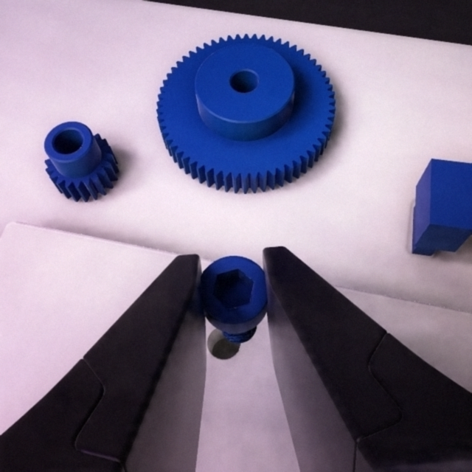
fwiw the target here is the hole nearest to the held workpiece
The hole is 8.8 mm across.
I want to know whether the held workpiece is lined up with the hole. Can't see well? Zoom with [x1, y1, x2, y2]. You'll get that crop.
[180, 250, 320, 390]
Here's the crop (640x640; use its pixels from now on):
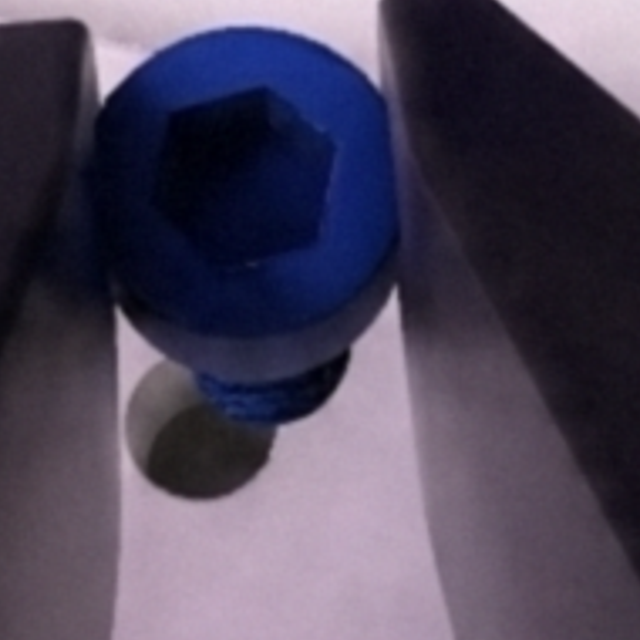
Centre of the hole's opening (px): (201, 423)
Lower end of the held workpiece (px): (269, 344)
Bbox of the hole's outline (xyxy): [127, 349, 275, 498]
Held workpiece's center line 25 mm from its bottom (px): (247, 200)
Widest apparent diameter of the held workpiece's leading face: 165 px
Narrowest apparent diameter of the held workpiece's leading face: 160 px
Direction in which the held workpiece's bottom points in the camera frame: [0.04, 0.39, 0.92]
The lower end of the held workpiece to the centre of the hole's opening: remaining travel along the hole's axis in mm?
Hard to tell from nearly end-on: about 17 to 33 mm. A side view would settle it.
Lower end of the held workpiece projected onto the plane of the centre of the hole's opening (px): (285, 454)
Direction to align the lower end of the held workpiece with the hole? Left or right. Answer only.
Left
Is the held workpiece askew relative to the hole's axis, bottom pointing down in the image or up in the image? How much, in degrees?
Up, 1°
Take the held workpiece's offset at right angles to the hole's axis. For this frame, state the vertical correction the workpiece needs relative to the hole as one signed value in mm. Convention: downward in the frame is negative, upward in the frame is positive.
+1.9 mm
